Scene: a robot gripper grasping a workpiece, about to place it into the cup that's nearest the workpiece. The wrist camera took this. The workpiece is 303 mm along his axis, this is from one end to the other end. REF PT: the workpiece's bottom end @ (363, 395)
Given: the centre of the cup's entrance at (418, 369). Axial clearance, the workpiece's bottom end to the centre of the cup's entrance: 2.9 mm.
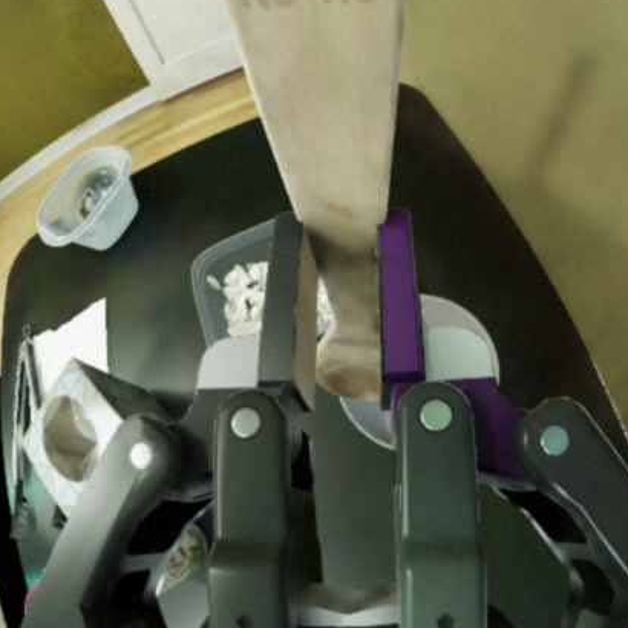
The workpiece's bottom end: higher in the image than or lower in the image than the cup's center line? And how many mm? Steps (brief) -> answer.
Leading end at (363, 395), cup at (418, 369)
Gap along the axis ≈ 2.9 mm
Pushed straight in, it lands at (363, 396)
Its miss has a component of 25.7 px toward the bottom of the picture
Scale that way ≈ 1.66 px/mm
Offset = 25.7 / 1.66 = 15.5 mm
Answer: 15.5 mm lower
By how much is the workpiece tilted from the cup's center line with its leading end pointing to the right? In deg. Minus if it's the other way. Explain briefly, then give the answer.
Leading end at (363, 395)
50 mm back along its center line: (359, 374)
If it were straight, that would be at (352, 373)
The difference has a component of 7.7 px to the right
At about 2.17 px/mm, that's 7.7 / 2.17 = 3.5 mm
Its top leans asin(3.5 / 50) = 4° that way, so its leading end points to the left
Answer: -4
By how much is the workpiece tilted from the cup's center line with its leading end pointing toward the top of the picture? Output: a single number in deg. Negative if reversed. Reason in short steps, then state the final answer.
Leading end at (363, 395)
50 mm back along its center line: (359, 374)
If it were straight, that would be at (352, 373)
The difference has a component of 1.4 px toward the bottom of the picture
At about 2.11 px/mm, that's 1.4 / 2.11 = 0.7 mm
Its top leans asin(0.7 / 50) = 1° that way, so its leading end points toward the top of the picture
Answer: 1
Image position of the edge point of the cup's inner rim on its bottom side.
(419, 450)
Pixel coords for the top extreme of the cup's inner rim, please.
(415, 296)
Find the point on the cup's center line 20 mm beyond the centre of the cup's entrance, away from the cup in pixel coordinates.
(419, 359)
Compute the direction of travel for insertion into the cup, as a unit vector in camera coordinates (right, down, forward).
[0.07, 0.32, 0.95]
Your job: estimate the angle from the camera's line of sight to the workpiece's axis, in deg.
11
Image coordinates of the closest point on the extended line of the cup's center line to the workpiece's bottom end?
(418, 368)
